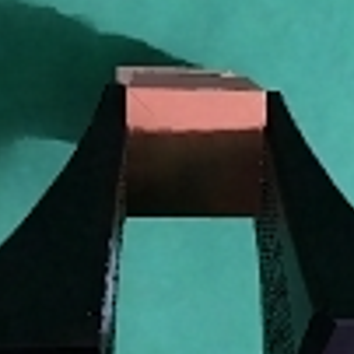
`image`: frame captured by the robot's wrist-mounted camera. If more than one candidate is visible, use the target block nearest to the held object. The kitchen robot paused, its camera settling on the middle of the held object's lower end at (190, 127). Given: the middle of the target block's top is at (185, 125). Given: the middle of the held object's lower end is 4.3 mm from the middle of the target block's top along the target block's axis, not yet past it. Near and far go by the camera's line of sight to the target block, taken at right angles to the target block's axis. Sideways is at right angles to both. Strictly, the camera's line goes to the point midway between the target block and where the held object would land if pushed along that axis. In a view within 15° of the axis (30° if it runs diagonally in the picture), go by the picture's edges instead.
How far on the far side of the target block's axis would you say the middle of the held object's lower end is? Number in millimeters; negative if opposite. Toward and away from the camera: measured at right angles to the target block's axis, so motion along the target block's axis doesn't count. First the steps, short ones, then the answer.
Leading end at (190, 127), target block at (185, 125)
Gap along the axis ≈ 4.3 mm
Pushed straight on, it lands at (186, 125)
Its miss has a component of 0.3 px to the far side
Scale that way ≈ 3.4 px/mm
Offset = 0.3 / 3.4 = 0.1 mm
=> 0.1

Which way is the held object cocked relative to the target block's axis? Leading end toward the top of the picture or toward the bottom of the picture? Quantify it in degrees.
9 degrees up

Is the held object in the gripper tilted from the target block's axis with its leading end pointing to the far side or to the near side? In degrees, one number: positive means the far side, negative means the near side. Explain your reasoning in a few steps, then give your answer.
Leading end at (190, 127)
20 mm back along its center line: (193, 145)
If it were straight, that would be at (211, 140)
The difference has a component of 13.1 px to the near side
At about 3.93 px/mm, that's 13.1 / 3.93 = 3.3 mm
Its rear end leans asin(3.3 / 20) = 9° that way, so its leading end points to the far side
=> 9
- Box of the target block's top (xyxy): [129, 71, 239, 179]
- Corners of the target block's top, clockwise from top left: (131, 71), (239, 73), (234, 175), (129, 179)
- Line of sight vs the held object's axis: 12 degrees
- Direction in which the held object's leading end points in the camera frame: [-0.10, -0.19, 0.98]
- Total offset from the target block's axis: 0.1 mm
